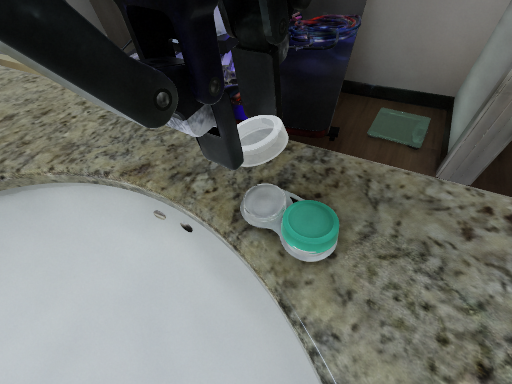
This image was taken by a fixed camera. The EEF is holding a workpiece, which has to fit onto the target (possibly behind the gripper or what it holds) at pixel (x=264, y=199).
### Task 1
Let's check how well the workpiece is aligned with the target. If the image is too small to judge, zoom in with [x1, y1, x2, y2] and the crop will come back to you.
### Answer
[180, 90, 330, 240]
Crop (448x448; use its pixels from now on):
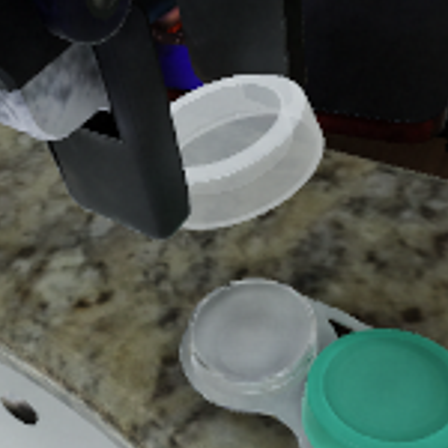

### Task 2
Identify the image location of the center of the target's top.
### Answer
[251, 327]

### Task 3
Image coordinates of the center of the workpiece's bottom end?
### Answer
[233, 166]

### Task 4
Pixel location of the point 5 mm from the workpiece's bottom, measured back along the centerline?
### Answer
[224, 143]

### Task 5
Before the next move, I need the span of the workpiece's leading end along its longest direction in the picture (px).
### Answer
186 px

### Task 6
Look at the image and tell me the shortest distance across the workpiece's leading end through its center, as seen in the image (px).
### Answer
102 px

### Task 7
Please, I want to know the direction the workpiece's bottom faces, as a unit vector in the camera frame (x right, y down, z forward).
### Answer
[0.33, 0.66, 0.67]

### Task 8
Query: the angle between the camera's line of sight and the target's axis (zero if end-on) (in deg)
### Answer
37°

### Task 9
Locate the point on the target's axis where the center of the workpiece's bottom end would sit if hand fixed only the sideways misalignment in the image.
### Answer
[234, 194]

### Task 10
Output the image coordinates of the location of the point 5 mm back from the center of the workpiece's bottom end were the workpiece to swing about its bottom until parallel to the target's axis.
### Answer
[230, 143]

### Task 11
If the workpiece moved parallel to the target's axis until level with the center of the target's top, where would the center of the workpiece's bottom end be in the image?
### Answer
[250, 301]

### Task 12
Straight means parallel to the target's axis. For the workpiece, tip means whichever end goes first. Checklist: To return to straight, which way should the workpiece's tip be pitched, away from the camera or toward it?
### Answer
The tip should be pitched 6° away from the camera.

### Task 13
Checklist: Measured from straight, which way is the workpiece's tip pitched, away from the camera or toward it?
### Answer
The tip is pitched 6° toward the camera.

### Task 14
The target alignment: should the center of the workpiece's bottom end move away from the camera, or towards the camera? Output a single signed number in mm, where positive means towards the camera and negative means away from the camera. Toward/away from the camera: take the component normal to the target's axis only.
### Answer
7.0

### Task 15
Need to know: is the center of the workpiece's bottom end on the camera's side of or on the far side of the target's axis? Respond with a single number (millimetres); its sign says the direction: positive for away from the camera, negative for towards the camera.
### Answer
7.0
